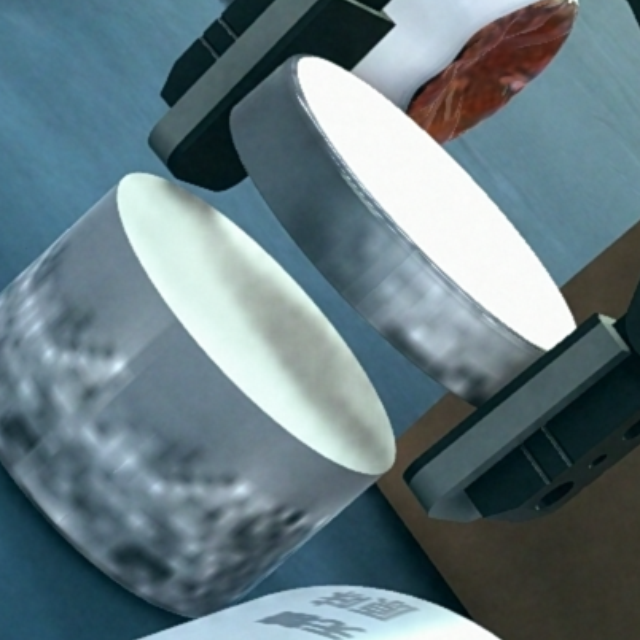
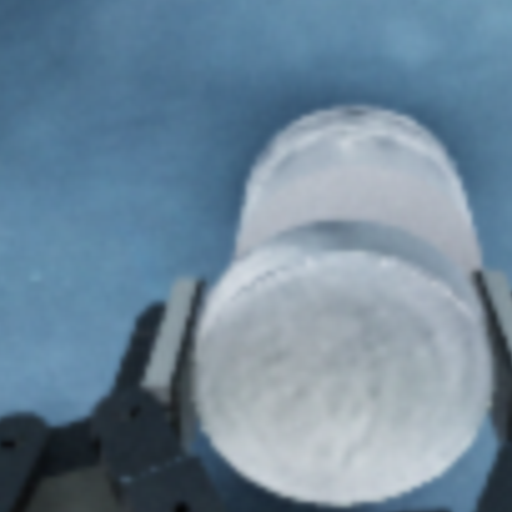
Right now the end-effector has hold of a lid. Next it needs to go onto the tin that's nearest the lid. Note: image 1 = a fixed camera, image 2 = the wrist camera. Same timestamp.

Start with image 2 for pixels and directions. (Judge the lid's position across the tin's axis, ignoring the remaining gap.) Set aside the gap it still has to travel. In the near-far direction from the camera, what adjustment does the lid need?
Move it nearer the camera.
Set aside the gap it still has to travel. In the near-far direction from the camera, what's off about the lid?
It's too far from the camera.
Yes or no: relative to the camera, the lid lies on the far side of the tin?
Yes
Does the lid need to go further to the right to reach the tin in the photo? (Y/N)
Y
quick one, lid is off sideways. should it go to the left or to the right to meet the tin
to the right
